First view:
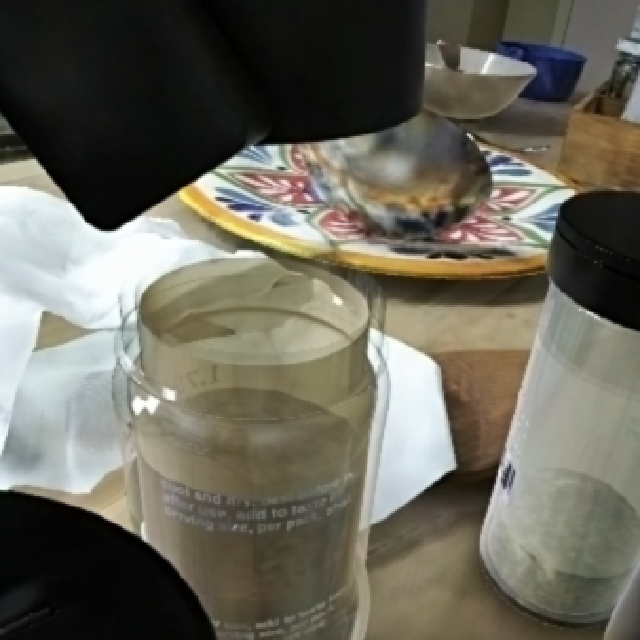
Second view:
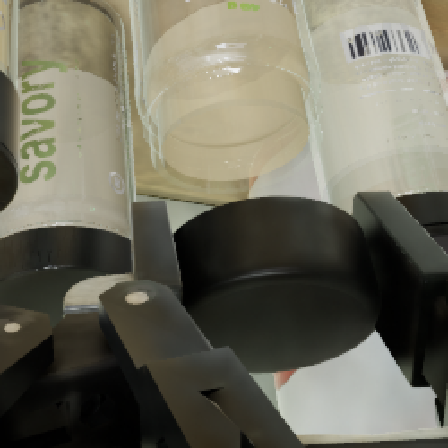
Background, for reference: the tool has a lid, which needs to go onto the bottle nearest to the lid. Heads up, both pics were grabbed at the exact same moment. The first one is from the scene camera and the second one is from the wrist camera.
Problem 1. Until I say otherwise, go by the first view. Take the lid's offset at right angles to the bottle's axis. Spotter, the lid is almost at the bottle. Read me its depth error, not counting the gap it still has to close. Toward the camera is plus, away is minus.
-2 mm

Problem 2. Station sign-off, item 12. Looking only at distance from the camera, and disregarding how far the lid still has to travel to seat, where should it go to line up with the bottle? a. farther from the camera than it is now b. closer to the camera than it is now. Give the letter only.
b

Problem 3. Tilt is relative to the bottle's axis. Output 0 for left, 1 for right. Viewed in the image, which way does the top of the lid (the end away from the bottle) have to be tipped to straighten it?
1
